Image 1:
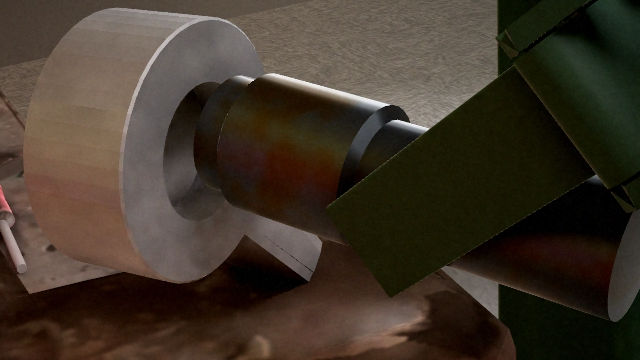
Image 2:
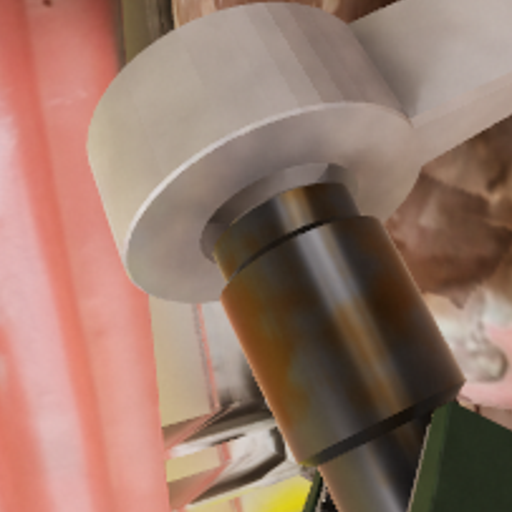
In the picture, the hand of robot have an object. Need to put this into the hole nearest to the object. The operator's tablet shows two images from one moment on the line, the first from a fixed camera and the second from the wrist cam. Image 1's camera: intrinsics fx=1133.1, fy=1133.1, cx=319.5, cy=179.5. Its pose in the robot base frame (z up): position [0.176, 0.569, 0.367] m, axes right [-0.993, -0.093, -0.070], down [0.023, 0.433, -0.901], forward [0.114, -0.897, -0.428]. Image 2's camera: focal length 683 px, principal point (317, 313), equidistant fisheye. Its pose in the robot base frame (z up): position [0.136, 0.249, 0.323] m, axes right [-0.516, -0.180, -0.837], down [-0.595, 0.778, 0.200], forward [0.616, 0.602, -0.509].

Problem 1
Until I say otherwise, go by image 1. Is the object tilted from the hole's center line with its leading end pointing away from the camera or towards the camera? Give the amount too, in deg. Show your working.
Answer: If it were straight, the object would be seen about 58° from end-on
It's seen about 55° from end-on
Its tail end leans 58 - 55 = 3° towards the camera, so its leading end points away from the camera
=> Away, 3°
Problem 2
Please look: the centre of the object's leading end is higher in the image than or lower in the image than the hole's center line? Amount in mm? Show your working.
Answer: Leading end at (224, 130), hole at (204, 151)
Gap along the axis ≈ 2.8 mm
Pushed straight in, it lands at (214, 129)
Its miss has a component of 23.7 px up in the image
Scale that way ≈ 4.04 px/mm
Offset = 23.7 / 4.04 = 5.9 mm
=> Higher, 5.9 mm
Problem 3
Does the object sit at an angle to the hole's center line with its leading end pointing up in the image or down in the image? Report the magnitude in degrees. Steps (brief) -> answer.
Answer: Leading end at (224, 130)
50 mm back along its center line: (399, 184)
If it were straight, that would be at (409, 159)
The difference has a component of 26.4 px down in the image
At about 4.41 px/mm, that's 26.4 / 4.41 = 6.0 mm
Its tail end leans asin(6.0 / 50) = 7° that way, so its leading end points up in the image
=> Up, 7°
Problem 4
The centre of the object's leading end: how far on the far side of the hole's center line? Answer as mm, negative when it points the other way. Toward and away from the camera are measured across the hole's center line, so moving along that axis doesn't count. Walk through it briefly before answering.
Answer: Image 1: leading end at (224, 130), hole at (204, 151)
Image 2: leading end at (278, 216), hole at (280, 218)
Let g be the gap along the axis, d the offset away from image 1's camera, and s the offset downward in image 1
s ≈ -5.9 mm
In image 1 it looks 3.9 mm out along the axis: 0.84 g + 0.54 d + 0.01 s = 3.9
In image 2 it looks -0.3 mm across the axis (right is positive): 0.87 d + 0.49 s = -0.3
Solving: g = 2.8 mm, d = 3.0 mm
=> 3.0
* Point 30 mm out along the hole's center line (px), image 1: (311, 169)
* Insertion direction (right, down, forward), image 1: [-0.88, -0.15, 0.45]
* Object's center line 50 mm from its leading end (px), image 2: (397, 452)
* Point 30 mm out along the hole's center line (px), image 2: (342, 346)
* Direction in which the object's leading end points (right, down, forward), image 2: [-0.44, -0.88, 0.21]
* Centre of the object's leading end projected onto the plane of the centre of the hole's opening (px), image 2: (272, 205)
